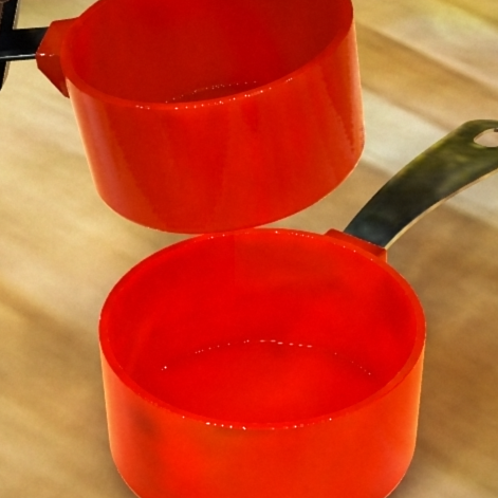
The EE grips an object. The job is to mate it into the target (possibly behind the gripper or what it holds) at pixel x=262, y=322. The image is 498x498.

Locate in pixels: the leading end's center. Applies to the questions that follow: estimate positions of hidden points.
(229, 159)
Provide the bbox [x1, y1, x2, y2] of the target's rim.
[107, 232, 416, 421]
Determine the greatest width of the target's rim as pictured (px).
309 px
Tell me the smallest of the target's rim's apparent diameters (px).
189 px
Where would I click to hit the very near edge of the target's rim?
(263, 423)
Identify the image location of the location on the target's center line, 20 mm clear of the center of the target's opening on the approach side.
(261, 250)
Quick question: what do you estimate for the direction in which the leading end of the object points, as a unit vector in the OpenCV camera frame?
[0.16, 0.80, 0.58]
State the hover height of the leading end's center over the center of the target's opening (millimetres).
37.2 mm
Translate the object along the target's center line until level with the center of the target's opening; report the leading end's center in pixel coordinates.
(231, 296)
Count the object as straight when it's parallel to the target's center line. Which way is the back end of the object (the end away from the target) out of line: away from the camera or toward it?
Away from the camera
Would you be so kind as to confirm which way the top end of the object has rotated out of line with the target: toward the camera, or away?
Away
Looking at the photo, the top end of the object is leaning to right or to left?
left
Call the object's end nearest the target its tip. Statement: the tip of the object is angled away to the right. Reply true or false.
true
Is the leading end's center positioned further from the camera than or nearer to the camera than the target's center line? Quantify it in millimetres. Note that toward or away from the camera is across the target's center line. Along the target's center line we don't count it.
further, 9.6 mm
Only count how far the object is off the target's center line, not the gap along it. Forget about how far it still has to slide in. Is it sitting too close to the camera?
No
